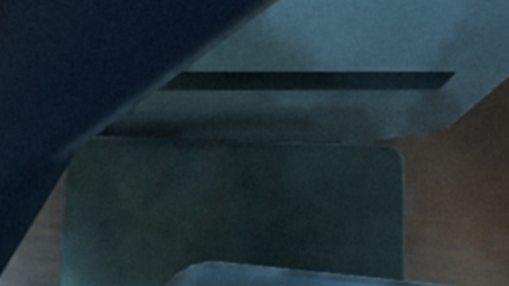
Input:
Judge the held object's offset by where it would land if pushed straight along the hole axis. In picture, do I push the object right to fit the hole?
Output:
Yes
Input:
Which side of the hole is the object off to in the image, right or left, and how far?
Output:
Left, 9.1 mm
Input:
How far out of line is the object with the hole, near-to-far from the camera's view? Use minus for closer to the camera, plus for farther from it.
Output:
+23.2 mm
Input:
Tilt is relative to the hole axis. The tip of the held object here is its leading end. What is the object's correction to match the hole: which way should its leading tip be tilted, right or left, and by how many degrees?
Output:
Left, 6 degrees
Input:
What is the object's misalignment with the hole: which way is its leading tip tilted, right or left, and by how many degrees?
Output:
Right, 6 degrees
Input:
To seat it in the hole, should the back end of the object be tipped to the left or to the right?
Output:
right
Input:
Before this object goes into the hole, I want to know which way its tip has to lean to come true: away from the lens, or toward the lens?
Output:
Away from the lens
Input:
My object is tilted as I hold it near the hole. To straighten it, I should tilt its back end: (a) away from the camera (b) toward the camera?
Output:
b
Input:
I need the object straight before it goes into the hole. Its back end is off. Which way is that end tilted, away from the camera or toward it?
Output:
Away from the camera.
